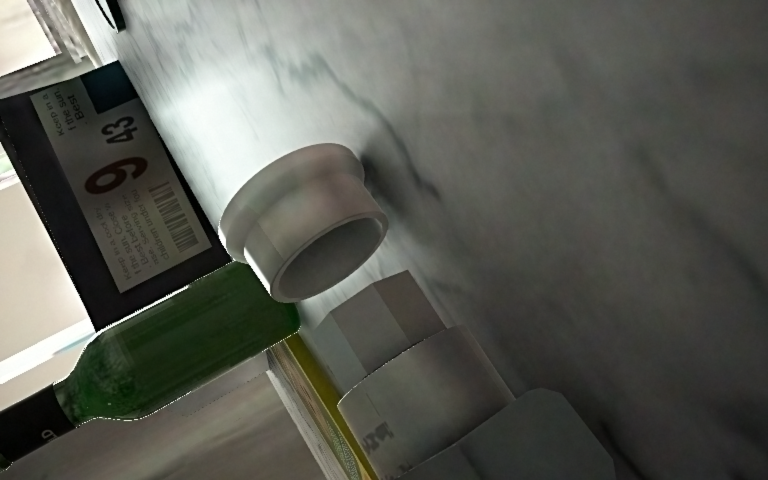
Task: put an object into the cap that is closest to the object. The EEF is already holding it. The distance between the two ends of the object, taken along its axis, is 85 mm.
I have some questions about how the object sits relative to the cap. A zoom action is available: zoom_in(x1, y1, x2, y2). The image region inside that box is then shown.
zoom_in(150, 70, 560, 480)
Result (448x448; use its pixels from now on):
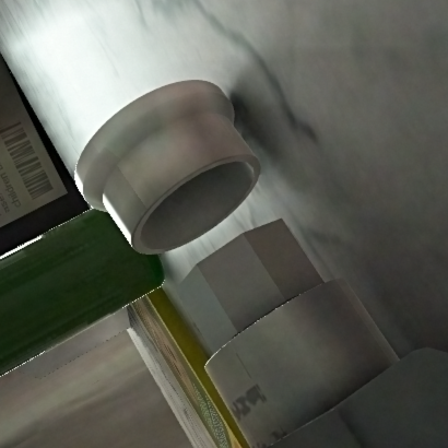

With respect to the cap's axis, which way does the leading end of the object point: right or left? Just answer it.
right

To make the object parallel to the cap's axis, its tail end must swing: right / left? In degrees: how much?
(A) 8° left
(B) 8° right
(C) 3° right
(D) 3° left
C

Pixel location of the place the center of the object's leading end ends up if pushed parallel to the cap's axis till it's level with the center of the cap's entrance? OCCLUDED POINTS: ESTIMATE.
(194, 202)

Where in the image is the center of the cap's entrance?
(198, 206)

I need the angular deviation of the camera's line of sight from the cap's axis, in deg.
68°

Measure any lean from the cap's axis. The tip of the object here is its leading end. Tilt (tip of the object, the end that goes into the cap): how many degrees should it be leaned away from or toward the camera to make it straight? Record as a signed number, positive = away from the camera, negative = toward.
4°

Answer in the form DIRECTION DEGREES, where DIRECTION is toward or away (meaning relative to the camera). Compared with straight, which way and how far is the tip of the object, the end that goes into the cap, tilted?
toward 4

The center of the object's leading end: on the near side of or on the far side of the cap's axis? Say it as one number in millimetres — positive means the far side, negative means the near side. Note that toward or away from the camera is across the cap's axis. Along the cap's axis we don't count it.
-3

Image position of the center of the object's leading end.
(233, 257)
